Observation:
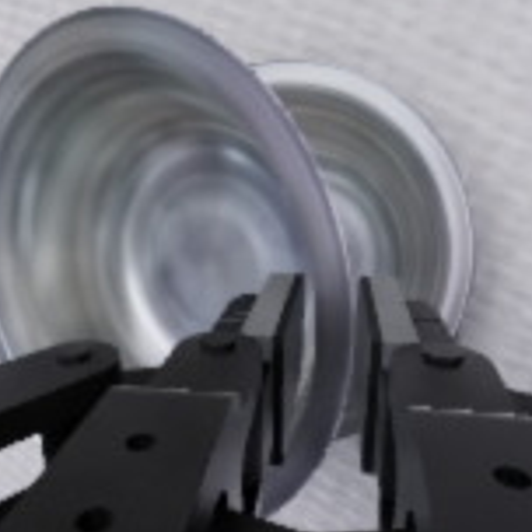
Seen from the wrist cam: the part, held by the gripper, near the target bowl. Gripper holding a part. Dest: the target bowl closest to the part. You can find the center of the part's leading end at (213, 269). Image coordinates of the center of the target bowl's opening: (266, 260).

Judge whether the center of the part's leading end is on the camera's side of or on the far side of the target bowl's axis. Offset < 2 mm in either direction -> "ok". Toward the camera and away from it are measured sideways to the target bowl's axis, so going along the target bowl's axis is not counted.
far side

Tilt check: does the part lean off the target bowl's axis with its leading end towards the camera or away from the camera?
towards

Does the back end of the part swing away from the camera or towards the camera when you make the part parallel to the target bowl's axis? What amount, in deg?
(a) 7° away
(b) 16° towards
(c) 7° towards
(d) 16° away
b

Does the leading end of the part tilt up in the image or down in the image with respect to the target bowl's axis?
up

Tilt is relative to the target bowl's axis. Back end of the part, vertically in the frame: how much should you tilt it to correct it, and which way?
8°, up

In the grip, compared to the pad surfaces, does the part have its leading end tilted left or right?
right

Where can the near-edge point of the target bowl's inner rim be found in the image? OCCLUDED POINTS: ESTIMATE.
(451, 254)

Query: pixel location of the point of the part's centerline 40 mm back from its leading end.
(123, 295)

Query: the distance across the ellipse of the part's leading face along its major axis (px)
224 px

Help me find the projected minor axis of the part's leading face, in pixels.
175 px

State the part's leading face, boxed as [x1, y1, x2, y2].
[134, 154, 313, 373]

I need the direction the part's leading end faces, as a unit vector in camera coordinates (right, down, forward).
[0.59, -0.24, 0.77]

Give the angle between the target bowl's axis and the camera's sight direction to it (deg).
17°

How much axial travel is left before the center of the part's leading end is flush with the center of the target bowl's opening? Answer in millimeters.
Hard to tell at this size: about 13 to 33 mm. A closer look would help.

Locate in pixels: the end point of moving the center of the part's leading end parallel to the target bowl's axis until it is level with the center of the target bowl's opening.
(234, 268)
